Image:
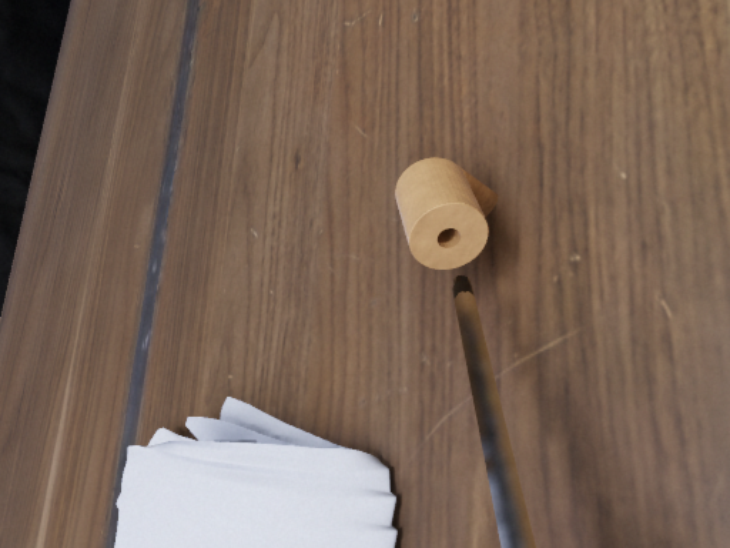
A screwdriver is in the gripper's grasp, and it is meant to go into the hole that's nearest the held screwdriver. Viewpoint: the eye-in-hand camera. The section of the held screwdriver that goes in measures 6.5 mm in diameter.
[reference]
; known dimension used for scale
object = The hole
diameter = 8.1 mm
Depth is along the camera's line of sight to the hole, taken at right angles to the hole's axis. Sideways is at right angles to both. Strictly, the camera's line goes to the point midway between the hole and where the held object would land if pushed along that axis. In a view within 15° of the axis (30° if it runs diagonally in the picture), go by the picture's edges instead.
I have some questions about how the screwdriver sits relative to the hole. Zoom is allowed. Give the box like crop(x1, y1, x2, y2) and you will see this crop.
crop(370, 200, 530, 360)
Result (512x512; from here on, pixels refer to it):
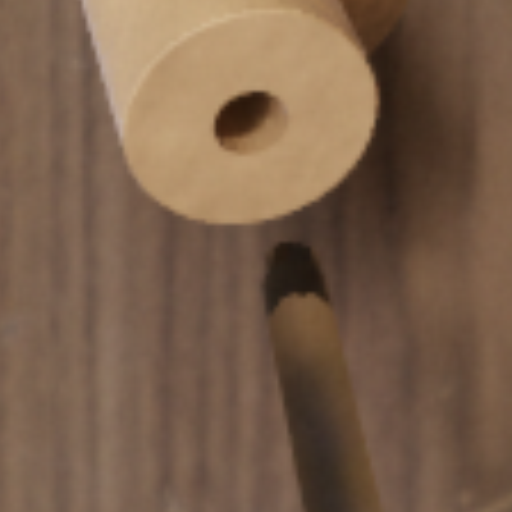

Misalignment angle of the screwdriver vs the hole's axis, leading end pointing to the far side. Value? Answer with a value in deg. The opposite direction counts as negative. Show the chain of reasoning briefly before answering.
If it were straight, the screwdriver would be seen about 41° from end-on
It's seen about 33° from end-on
Its rear end leans 41 - 33 = 8° to the near side, so its leading end points to the far side
Final answer: 8

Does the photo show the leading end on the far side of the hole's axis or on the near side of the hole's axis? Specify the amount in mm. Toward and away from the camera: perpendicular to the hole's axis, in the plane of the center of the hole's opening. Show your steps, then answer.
Leading end at [285, 249], hole at [251, 123]
Gap along the axis ≈ 10.0 mm
Pushed straight in, it lands at [264, 192]
Its miss has a component of 69.8 px to the far side
Scale that way ≈ 7.22 px/mm
Offset = 69.8 / 7.22 = 9.7 mm
Final answer: 9.7 mm to the far side

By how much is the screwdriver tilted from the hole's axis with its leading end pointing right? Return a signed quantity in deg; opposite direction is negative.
4

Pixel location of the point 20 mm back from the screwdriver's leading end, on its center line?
[309, 359]

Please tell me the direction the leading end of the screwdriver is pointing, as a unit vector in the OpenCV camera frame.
[0.02, -0.53, 0.85]

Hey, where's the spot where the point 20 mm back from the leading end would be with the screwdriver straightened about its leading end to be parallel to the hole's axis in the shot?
[332, 376]
